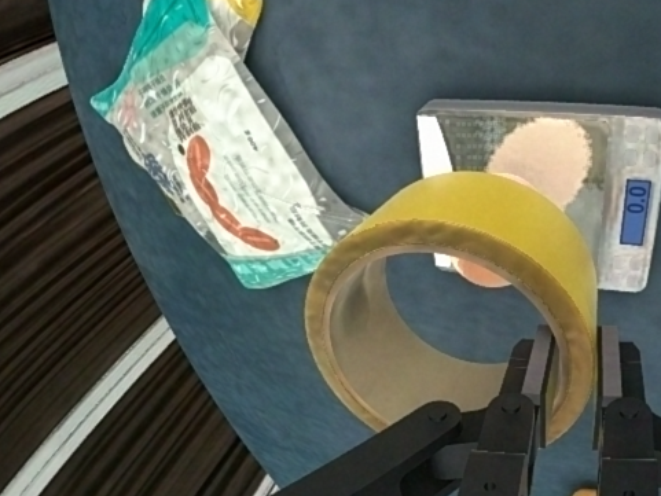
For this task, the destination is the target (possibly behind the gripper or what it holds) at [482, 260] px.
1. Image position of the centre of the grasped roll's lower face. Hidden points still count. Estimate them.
(474, 287)

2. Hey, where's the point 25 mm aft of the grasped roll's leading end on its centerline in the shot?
(459, 319)

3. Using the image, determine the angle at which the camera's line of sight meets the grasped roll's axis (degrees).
32.4

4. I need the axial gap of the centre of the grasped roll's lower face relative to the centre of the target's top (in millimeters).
15.0

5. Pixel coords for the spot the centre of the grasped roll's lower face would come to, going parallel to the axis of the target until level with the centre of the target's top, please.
(484, 265)

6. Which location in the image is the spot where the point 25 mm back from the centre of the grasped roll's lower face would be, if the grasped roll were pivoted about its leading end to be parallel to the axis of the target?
(455, 329)

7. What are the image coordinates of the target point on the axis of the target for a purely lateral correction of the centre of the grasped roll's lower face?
(472, 281)

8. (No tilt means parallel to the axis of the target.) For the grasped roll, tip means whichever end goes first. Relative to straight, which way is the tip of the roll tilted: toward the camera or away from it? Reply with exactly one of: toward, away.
away

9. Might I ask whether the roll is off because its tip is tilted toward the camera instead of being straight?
No
